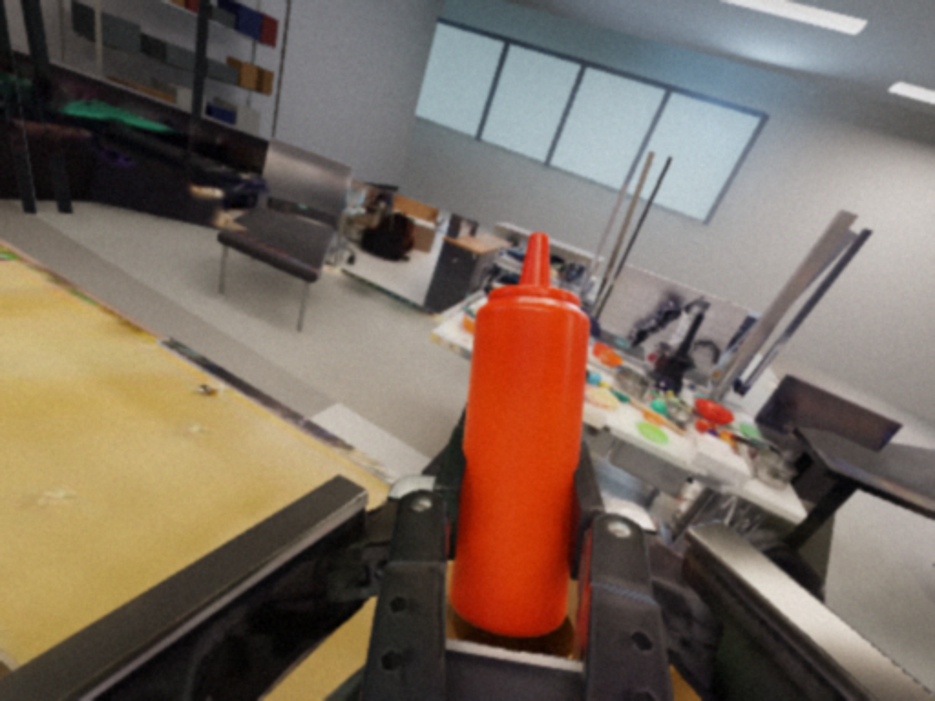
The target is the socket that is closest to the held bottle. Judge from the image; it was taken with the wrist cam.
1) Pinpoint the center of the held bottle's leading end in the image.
[506, 607]
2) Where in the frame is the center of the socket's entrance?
[512, 621]
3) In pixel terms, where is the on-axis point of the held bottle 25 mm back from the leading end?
[513, 518]
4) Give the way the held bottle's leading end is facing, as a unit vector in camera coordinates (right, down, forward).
[-0.10, 0.99, -0.09]
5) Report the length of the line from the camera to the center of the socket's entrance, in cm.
14.6 cm
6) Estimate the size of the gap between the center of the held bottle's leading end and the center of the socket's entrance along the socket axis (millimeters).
3.7 mm
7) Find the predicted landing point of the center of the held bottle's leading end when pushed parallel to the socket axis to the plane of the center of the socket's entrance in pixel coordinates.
[504, 619]
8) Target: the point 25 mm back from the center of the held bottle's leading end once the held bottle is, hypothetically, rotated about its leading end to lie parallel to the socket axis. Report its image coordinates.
[515, 524]
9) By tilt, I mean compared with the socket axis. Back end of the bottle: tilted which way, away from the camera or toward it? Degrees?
Away from the camera, 10°
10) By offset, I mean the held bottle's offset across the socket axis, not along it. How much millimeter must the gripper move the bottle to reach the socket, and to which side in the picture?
2.3 mm to the right
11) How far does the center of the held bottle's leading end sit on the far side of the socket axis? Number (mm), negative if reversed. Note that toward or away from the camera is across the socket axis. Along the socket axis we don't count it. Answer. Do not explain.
0.1
